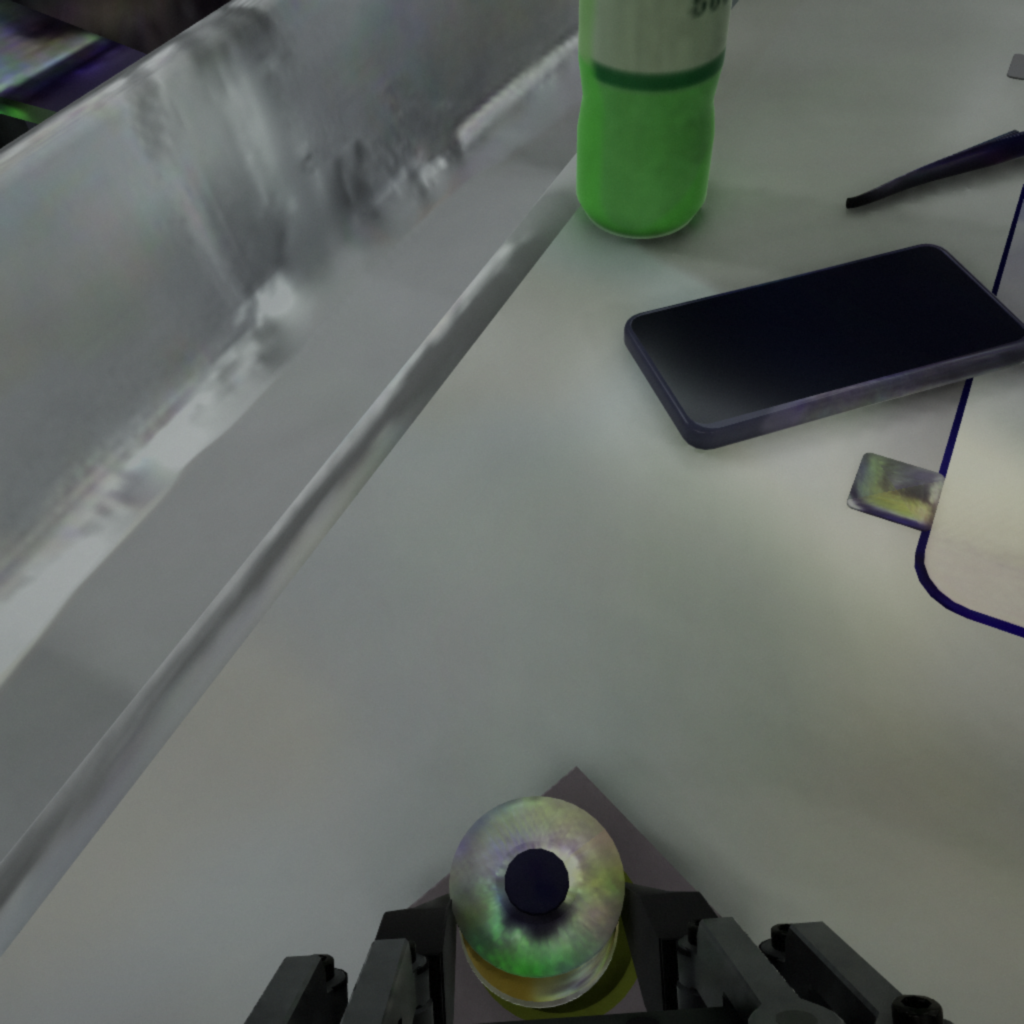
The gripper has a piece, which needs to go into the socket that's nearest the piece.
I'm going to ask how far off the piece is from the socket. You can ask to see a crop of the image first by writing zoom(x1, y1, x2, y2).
zoom(430, 724, 730, 1024)
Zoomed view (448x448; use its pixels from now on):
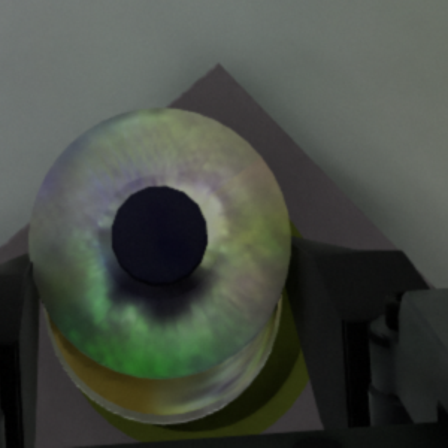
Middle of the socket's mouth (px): (189, 303)
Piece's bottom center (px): (162, 293)
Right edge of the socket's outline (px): (306, 301)
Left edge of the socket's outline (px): (73, 305)
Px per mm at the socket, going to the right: 5.6
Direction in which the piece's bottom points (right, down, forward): [0.04, 0.63, 0.77]
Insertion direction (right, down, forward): [0.04, 0.64, 0.77]
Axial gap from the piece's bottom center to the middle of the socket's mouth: 33.4 mm
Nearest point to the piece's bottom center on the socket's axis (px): (189, 241)
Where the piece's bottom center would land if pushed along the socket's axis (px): (165, 352)
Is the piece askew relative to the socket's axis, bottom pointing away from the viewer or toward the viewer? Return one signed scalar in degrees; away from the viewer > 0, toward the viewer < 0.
0
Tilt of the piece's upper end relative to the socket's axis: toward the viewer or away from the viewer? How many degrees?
0°
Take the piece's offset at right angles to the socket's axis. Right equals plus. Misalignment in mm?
-4.6 mm
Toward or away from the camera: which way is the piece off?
Toward the camera
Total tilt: 0°
